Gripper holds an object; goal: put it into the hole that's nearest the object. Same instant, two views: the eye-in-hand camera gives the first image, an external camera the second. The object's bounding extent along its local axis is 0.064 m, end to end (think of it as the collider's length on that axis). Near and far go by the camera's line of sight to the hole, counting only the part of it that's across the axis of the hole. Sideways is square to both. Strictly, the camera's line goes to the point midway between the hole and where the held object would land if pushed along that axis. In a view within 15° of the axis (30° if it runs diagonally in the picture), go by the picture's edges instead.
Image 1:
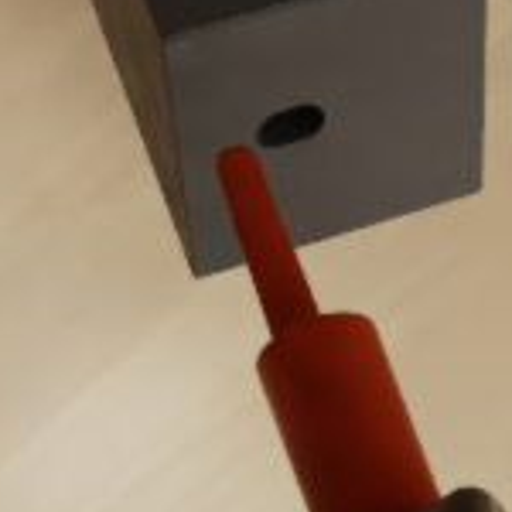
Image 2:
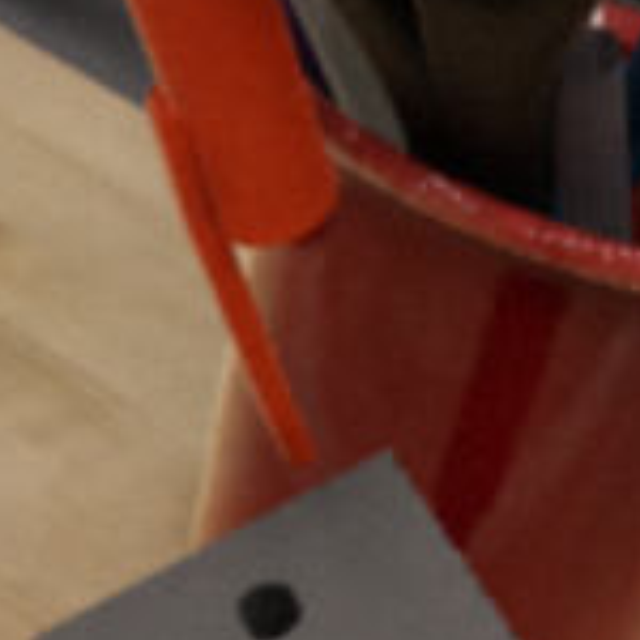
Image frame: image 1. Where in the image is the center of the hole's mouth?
(290, 125)
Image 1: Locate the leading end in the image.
(232, 151)
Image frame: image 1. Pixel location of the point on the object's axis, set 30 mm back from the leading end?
(348, 464)
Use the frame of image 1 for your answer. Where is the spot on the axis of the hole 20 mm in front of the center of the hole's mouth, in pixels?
(369, 312)
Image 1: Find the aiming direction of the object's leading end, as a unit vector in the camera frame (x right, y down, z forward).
[-0.29, -0.71, 0.65]
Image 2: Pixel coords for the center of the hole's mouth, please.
(270, 610)
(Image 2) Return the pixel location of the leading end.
(302, 460)
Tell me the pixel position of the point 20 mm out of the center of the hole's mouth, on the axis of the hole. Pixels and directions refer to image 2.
(190, 444)
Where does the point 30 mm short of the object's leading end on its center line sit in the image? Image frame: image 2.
(176, 150)
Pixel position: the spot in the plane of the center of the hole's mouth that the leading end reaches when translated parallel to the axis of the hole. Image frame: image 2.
(323, 513)
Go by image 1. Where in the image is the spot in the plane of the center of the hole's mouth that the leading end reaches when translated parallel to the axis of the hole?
(208, 91)
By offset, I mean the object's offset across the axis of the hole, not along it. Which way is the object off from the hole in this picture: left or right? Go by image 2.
right
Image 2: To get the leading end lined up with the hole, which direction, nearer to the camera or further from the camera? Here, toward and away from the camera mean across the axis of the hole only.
Nearer
